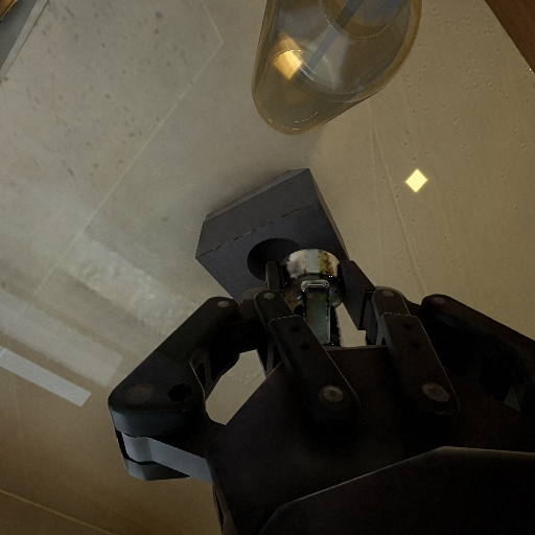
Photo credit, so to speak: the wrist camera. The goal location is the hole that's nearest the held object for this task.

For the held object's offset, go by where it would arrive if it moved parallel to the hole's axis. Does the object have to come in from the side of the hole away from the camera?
No

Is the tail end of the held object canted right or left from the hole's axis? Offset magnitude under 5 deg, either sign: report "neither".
neither

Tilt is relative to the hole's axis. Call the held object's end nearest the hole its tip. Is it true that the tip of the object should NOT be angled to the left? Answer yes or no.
no
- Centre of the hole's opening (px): [276, 261]
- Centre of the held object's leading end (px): [308, 270]
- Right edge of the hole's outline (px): [306, 257]
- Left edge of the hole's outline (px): [247, 265]
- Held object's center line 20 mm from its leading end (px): [311, 298]
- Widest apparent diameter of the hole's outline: 59 px
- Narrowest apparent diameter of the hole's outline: 45 px
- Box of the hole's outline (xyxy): [246, 237, 306, 282]
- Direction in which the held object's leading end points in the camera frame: [0.01, -0.72, 0.69]
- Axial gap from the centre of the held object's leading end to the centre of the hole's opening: 15.2 mm
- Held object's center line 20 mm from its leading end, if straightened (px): [313, 296]
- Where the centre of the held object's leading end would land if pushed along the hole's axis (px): [305, 254]
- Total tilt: 5 deg
